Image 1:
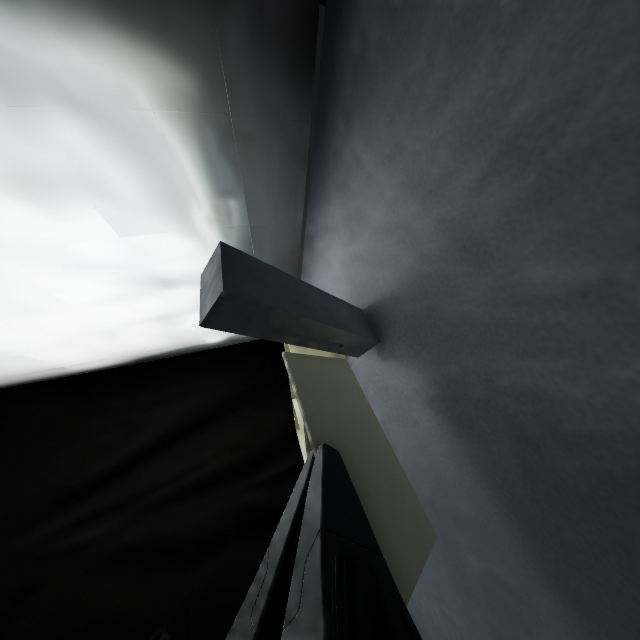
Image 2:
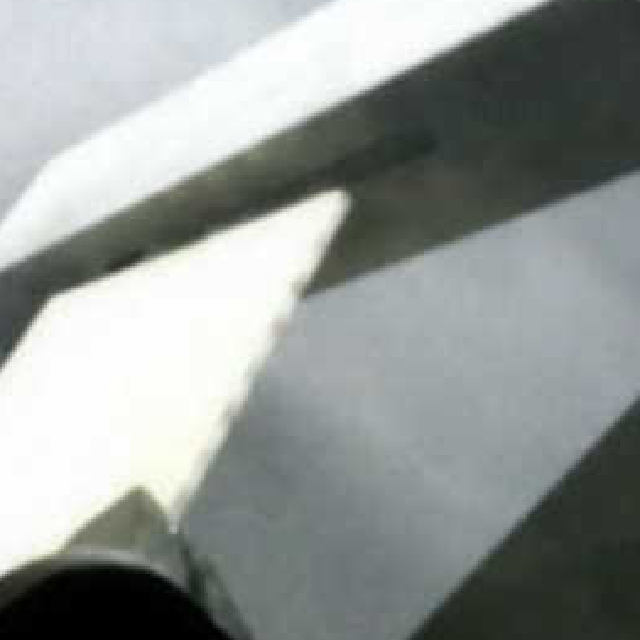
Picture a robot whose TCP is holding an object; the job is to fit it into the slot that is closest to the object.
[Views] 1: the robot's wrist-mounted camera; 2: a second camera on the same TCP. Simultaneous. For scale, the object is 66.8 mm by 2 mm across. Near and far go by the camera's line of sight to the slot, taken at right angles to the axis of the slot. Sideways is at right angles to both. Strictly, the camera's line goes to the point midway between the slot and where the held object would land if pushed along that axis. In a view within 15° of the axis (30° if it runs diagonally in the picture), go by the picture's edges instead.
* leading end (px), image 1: [318, 356]
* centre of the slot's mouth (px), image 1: [312, 339]
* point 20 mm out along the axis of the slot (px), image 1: [320, 363]
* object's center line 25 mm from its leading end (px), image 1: [333, 389]
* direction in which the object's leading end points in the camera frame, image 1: [-0.37, -0.75, 0.55]
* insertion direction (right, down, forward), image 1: [-0.31, -0.76, 0.57]
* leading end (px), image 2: [187, 254]
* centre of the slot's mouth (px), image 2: [255, 213]
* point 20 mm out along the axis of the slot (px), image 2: [202, 299]
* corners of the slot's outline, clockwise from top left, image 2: [103, 266], [418, 121], [439, 148], [122, 287]
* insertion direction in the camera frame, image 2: [0.41, -0.61, 0.67]
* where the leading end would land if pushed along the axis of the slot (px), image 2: [217, 206]
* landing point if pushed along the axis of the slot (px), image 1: [314, 343]
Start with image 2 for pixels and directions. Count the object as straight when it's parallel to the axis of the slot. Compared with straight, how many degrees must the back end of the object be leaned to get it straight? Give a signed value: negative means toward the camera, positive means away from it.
-4°
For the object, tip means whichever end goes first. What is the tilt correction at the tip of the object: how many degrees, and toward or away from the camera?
4° away from the camera
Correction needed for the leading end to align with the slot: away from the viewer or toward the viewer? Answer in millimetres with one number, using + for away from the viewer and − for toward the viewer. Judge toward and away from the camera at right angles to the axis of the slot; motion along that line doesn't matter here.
-3.3
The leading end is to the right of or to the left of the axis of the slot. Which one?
left
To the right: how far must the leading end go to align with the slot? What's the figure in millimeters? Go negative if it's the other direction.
5.4
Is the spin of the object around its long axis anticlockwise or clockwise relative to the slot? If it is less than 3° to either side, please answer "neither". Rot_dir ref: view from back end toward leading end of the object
neither
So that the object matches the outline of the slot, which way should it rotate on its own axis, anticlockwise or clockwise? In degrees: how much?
1° anticlockwise
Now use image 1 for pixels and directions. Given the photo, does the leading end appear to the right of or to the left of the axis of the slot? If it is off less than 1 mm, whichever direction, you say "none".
none
